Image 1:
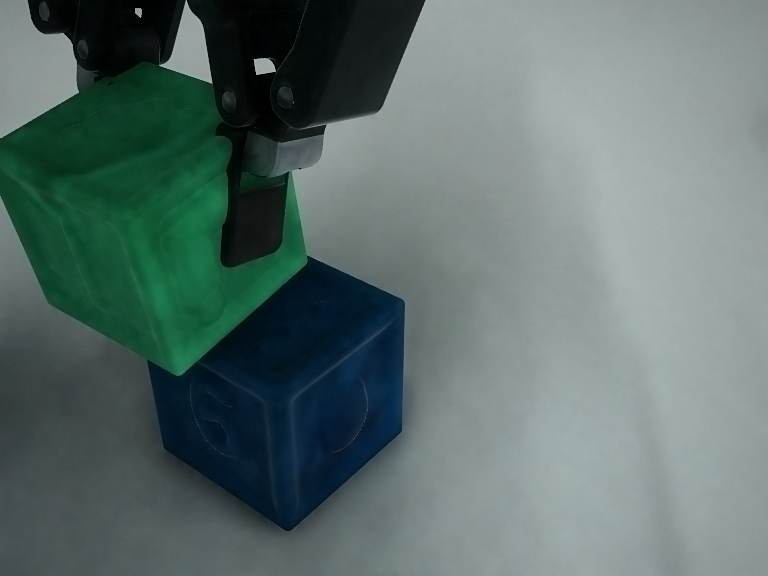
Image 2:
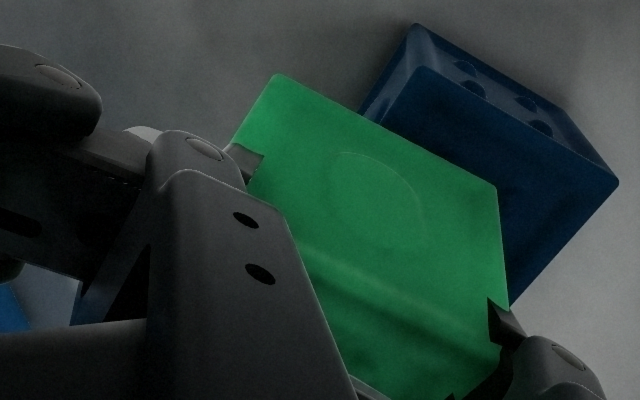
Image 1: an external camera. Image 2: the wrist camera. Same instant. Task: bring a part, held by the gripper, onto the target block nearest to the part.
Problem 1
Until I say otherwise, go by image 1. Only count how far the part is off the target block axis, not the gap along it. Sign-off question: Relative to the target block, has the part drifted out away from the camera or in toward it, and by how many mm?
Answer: Out away from the camera, 11 mm
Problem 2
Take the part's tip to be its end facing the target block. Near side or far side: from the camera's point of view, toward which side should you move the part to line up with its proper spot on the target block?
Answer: Near side
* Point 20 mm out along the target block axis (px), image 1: [269, 248]
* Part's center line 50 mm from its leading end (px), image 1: [136, 138]
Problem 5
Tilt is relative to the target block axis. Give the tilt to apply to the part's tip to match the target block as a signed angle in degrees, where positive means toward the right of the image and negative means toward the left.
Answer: -6°
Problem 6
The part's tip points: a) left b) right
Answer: b
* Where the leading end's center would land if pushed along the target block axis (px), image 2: [336, 208]
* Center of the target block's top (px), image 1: [273, 306]
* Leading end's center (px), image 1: [179, 284]
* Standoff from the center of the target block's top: 0.004 m
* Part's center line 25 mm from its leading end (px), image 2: [316, 284]
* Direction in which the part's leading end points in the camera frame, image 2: [0.18, -0.54, 0.82]
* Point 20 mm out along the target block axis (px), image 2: [460, 261]
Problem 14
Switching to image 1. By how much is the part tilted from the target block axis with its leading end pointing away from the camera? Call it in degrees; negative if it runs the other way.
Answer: +6
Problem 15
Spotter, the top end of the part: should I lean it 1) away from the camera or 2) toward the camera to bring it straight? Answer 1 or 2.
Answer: 1
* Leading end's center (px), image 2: [335, 215]
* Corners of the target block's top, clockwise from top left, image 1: [136, 314], [271, 235], [407, 298], [277, 397]
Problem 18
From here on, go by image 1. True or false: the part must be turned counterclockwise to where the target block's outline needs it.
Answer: False
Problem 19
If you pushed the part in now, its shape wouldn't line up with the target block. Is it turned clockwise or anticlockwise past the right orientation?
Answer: It's turned anticlockwise past it.
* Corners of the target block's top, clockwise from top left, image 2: [417, 61], [624, 184], [481, 343], [299, 246]
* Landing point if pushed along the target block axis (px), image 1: [181, 295]
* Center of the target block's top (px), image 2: [452, 217]
